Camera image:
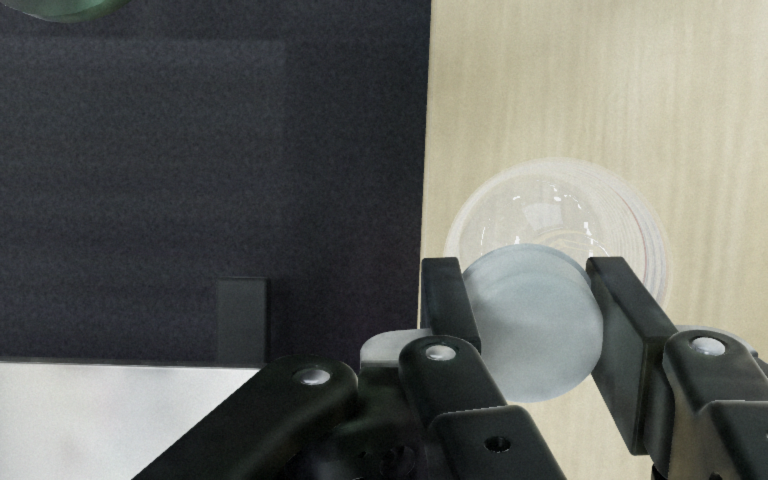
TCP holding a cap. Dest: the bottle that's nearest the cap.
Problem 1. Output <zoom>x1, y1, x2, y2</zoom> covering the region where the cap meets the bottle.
<zoom>320, 110, 690, 480</zoom>
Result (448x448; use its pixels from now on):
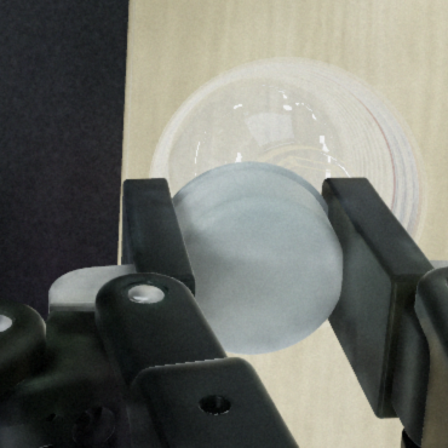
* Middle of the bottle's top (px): [304, 216]
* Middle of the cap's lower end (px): [243, 244]
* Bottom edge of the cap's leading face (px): [238, 324]
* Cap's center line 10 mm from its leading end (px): [254, 274]
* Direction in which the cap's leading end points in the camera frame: [-0.02, -0.37, 0.93]

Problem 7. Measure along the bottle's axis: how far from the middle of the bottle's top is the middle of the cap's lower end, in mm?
Unclear from nearly end-on: roughly 12 to 33 mm. A look from the side would help.
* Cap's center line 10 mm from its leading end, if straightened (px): [246, 253]

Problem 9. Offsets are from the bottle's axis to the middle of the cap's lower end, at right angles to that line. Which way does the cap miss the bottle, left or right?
left

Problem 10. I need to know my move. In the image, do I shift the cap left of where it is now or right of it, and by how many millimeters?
Right of it, 12.3 mm

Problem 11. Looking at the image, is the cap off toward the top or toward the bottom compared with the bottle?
It's off toward the bottom of the image.

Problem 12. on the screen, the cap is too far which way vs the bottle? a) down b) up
a

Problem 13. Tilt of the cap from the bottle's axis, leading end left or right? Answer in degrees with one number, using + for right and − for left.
-8

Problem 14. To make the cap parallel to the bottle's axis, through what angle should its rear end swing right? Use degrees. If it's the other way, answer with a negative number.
-8

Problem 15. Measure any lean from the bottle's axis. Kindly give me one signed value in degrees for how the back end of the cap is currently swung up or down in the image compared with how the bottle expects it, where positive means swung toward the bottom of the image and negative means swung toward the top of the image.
+19°
